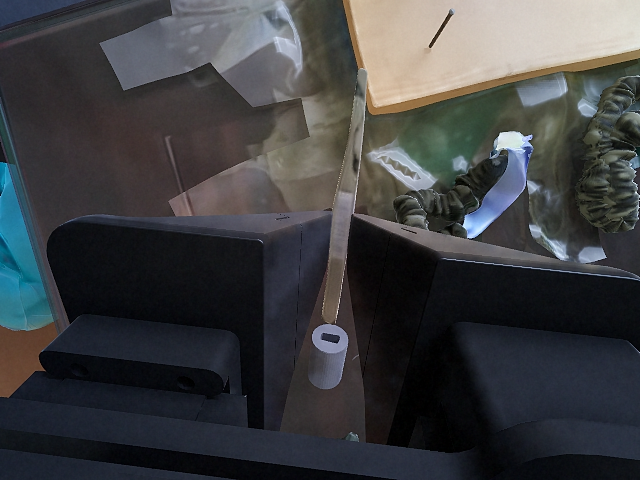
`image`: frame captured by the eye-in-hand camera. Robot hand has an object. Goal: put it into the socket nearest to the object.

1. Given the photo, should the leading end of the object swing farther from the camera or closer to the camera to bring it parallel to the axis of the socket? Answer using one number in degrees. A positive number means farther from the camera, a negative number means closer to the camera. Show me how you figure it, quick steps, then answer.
Leading end at [328, 323]
50 mm back along its center line: [343, 219]
If it were straight, that would be at [343, 218]
The difference has a component of 0.2 px closer to the camera
At about 1.49 px/mm, that's 0.2 / 1.49 = 0.1 mm
Its tail end leans asin(0.1 / 50) = 0° that way
Answer: 0
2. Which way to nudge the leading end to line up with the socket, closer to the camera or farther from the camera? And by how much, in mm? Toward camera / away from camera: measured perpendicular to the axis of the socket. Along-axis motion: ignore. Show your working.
Leading end at [328, 323], socket at [330, 337]
Gap along the axis ≈ 17.3 mm
Pushed straight in, it lands at [324, 350]
Its miss has a component of 13.6 px closer to the camera
Scale that way ≈ 1.78 px/mm
Offset = 13.6 / 1.78 = 7.6 mm
Answer: farther, 7.6 mm
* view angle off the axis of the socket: 41°
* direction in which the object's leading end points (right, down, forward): [-0.08, 0.83, 0.55]
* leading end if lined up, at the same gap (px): [334, 311]
